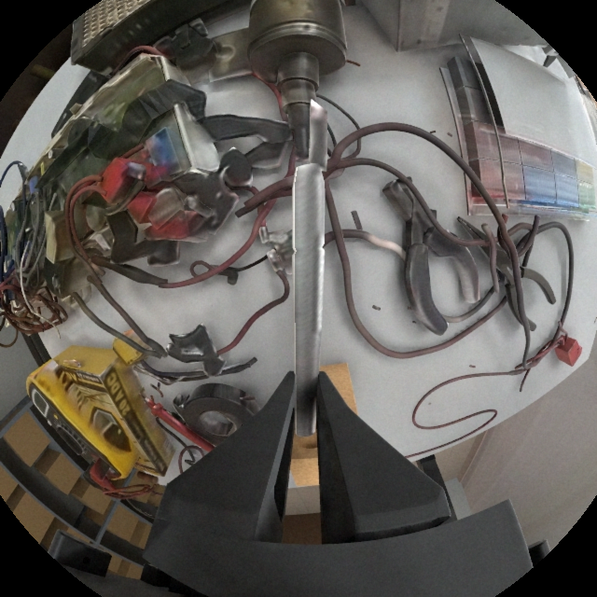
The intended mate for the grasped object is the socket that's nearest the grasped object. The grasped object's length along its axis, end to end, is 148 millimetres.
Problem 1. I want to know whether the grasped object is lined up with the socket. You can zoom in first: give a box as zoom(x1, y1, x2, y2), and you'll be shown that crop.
zoom(260, 360, 360, 460)
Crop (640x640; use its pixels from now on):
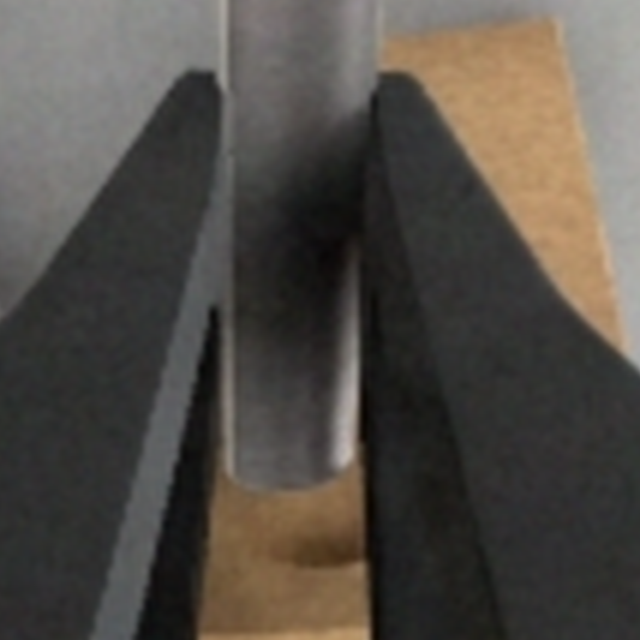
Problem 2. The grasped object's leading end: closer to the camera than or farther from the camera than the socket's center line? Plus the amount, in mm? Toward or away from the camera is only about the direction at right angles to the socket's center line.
1.2 mm farther
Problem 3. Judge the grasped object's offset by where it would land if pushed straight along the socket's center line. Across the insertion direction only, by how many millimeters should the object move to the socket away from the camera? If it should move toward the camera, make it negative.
-1.2 mm
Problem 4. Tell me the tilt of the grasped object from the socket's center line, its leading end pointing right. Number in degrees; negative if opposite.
-8
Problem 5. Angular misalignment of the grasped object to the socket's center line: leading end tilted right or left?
left
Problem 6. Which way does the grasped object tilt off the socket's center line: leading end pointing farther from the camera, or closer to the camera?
farther
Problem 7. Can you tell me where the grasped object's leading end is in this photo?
(283,476)
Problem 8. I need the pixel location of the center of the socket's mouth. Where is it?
(327,522)
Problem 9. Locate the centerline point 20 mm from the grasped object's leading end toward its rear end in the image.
(287,338)
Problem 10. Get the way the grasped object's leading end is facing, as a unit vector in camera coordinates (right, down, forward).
[0.00, 0.90, 0.43]
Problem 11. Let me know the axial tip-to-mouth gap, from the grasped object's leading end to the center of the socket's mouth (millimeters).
6.5
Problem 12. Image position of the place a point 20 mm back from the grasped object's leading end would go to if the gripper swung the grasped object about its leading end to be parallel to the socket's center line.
(249,322)
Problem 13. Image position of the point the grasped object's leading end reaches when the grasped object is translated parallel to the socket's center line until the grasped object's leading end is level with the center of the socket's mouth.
(293,519)
